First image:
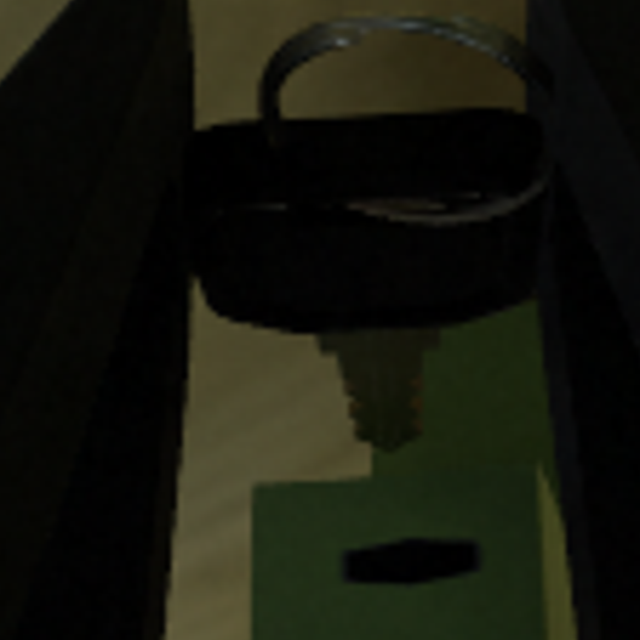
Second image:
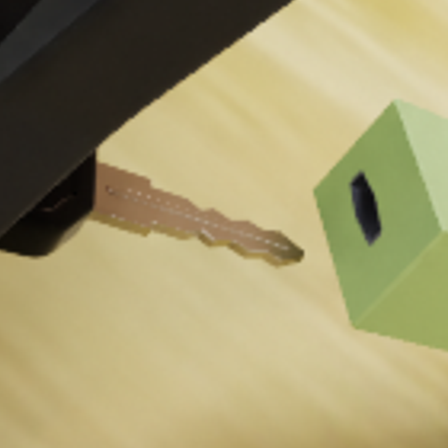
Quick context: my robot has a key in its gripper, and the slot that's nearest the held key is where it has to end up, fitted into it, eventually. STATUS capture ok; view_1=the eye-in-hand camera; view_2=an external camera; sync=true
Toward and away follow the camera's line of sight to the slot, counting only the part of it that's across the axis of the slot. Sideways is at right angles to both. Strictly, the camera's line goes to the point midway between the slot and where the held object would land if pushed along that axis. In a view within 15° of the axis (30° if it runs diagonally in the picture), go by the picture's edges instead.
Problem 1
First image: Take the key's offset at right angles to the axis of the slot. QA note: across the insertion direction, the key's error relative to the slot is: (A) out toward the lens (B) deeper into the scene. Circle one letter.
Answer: B
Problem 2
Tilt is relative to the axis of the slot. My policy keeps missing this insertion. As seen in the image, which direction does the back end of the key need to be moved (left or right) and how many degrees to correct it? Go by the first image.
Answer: Left, 9 degrees
